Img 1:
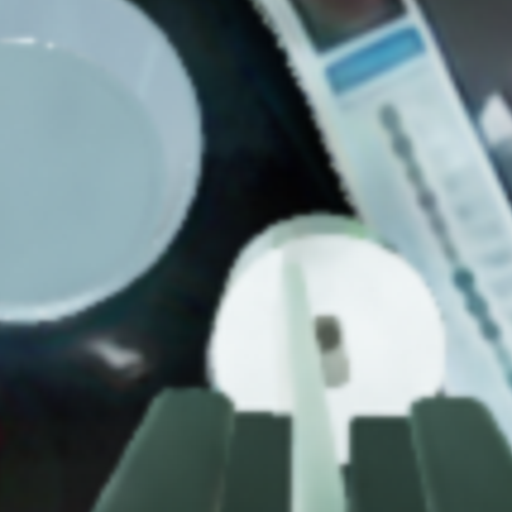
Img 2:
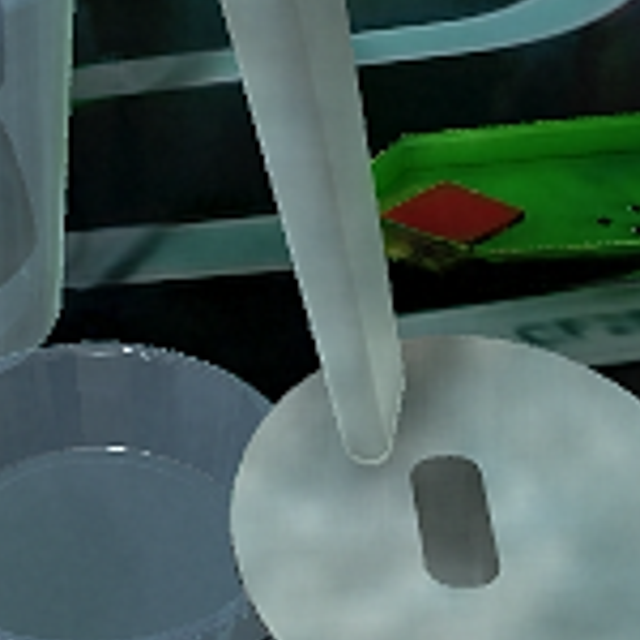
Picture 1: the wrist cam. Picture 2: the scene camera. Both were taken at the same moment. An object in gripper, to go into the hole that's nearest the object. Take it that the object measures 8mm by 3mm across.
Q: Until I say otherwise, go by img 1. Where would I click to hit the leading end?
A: (288, 293)

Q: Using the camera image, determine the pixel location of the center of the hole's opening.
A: (329, 352)

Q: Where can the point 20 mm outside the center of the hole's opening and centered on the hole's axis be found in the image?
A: (336, 380)

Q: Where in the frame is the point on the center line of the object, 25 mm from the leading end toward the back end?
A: (292, 332)

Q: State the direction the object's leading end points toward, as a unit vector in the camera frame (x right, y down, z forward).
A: [-0.02, -0.26, 0.97]

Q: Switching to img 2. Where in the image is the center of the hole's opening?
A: (453, 519)

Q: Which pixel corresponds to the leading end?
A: (375, 414)

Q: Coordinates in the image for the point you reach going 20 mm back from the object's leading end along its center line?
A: (345, 273)

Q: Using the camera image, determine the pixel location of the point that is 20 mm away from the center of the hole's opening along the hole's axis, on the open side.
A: (437, 375)

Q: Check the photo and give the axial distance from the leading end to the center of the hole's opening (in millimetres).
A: 0.4

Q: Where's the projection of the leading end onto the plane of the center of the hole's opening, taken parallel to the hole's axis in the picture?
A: (375, 417)

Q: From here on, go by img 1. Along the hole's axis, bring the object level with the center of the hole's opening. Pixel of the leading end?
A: (288, 293)

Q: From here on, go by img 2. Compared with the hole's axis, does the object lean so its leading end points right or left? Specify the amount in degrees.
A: 0°

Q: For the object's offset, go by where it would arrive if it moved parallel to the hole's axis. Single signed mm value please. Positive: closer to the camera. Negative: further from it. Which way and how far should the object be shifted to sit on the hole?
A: 8.2

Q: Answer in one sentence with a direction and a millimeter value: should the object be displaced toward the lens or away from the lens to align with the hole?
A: It should be displaced 8.2 mm toward the lens.

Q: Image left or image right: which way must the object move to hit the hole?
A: Image right

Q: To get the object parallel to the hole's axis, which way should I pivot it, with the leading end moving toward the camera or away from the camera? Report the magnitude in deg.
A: 3° toward

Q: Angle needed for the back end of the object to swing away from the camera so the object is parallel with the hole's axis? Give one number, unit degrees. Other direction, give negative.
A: 3

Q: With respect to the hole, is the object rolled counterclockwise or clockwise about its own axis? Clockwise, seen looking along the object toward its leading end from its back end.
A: Clockwise

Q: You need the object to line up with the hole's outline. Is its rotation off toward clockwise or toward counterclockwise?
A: It's off toward clockwise.
